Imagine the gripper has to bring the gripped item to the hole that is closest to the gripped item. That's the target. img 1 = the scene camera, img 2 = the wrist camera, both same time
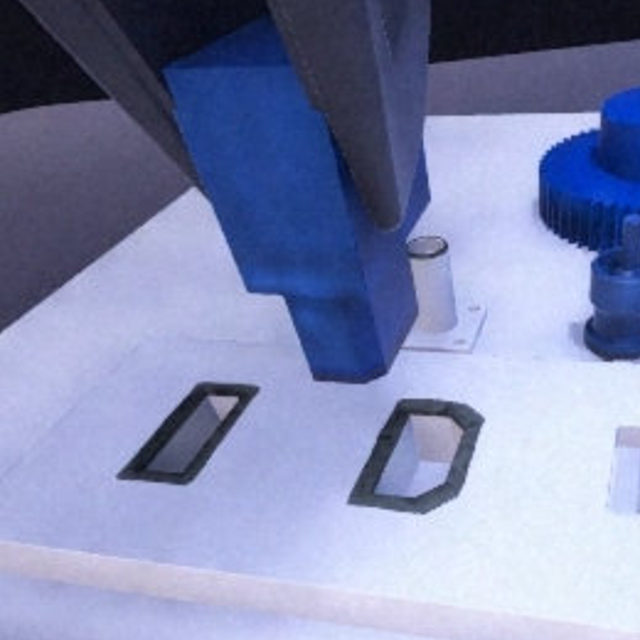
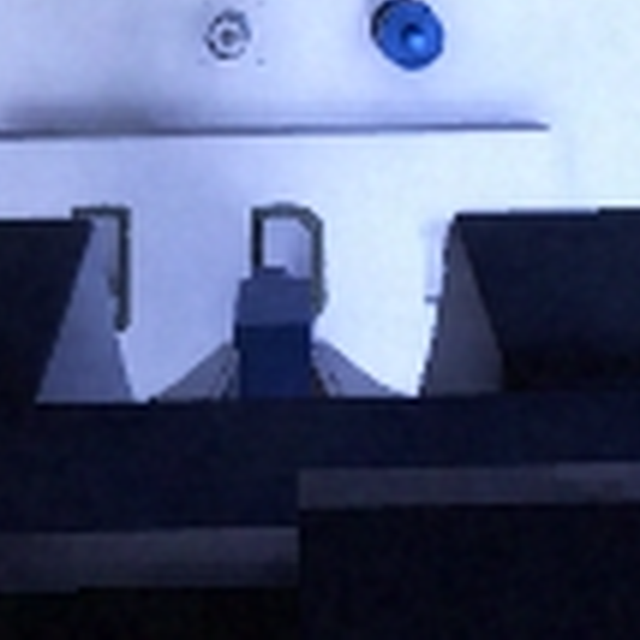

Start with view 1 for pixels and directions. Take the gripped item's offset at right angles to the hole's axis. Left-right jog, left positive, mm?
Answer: -3.0 mm
